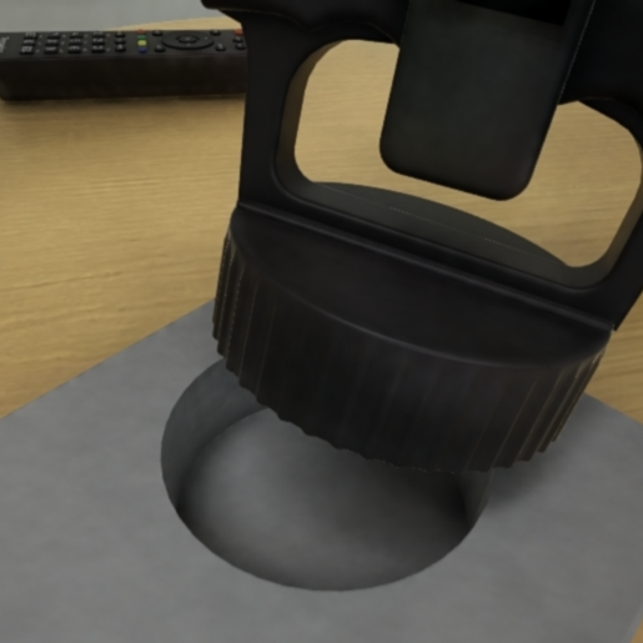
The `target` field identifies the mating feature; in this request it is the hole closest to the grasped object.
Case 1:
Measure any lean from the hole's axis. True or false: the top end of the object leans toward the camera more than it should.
False

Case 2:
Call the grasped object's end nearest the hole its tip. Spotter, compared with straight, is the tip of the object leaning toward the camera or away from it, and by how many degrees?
Toward the camera, 11°

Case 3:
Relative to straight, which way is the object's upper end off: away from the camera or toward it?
Its upper end is off away from the camera.

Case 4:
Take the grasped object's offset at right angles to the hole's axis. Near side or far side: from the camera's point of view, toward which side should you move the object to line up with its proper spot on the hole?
Near side

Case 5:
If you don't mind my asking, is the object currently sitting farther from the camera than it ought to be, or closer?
farther

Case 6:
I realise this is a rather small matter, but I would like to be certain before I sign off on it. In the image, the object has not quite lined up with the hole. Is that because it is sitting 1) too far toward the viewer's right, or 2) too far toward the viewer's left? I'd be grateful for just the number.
1

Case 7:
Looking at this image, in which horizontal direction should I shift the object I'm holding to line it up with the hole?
To the left.

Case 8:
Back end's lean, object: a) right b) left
a

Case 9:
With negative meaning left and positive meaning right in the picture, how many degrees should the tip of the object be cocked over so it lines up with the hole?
9°
